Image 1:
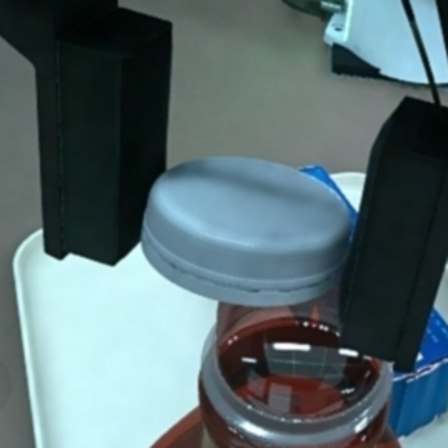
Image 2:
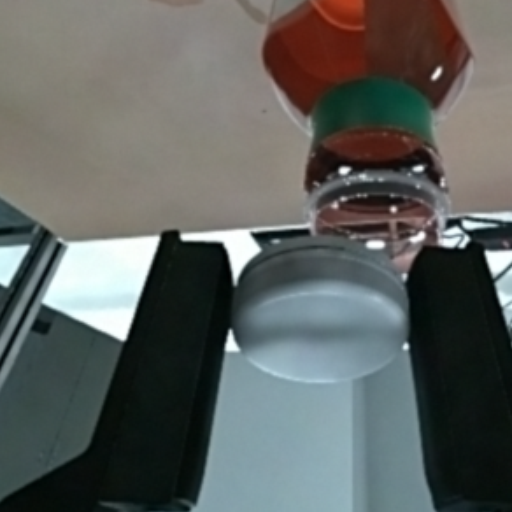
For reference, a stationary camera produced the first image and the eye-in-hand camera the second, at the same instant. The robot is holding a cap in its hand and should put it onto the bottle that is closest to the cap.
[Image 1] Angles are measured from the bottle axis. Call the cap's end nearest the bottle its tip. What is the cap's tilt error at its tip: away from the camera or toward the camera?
The tip is off by 15° toward the camera.

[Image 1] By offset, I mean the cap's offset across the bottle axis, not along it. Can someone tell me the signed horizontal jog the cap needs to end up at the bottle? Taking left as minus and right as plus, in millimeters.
+13 mm

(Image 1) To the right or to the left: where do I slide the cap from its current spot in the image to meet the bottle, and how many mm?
To the right, 13 mm

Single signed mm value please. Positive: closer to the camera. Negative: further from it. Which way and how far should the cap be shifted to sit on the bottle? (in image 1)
8

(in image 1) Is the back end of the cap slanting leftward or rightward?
It slants rightward.
